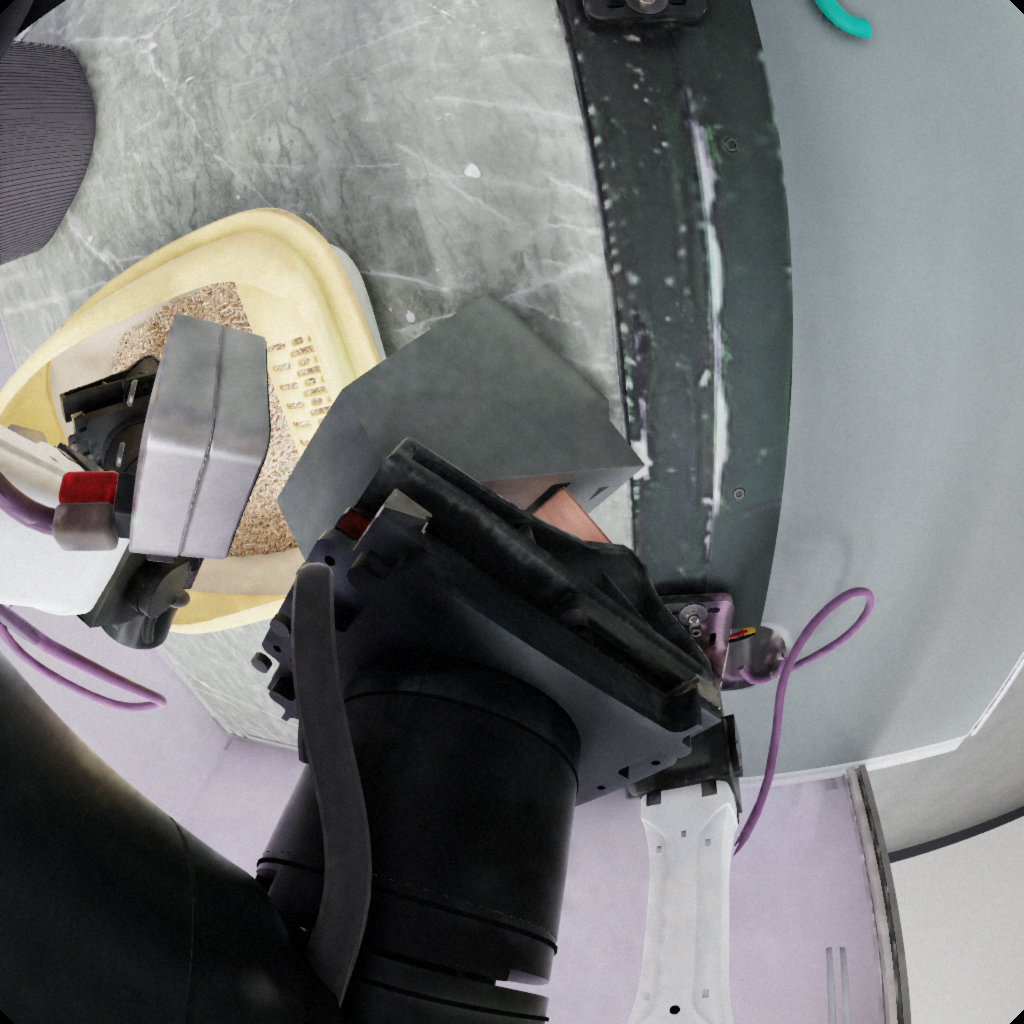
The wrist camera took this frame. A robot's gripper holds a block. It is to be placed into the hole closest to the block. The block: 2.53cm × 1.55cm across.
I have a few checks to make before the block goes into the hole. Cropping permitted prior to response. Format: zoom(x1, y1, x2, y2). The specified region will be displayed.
zoom(490, 450, 590, 550)
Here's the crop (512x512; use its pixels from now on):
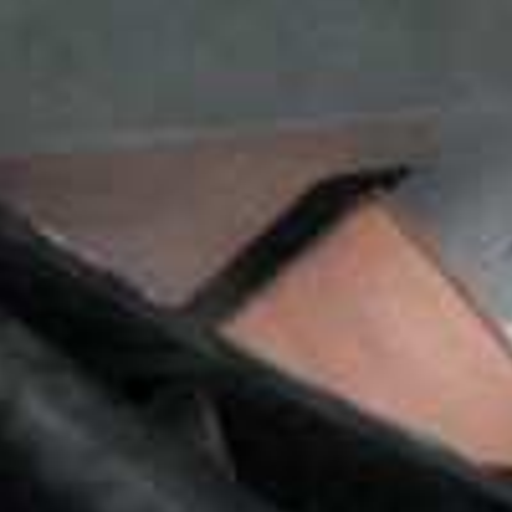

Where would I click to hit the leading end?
(273,294)

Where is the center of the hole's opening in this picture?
(259,273)

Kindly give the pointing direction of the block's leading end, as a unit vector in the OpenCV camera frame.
[-0.62, -0.75, 0.22]

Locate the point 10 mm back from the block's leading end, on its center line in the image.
(349,385)

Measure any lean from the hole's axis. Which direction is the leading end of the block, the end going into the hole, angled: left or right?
left

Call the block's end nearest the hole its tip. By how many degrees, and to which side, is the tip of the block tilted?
5° to the left

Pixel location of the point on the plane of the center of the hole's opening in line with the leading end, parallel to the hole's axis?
(259,274)

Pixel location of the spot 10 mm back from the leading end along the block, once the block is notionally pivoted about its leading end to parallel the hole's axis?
(341,390)

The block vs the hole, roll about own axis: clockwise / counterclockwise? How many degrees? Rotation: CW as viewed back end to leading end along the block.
23° clockwise
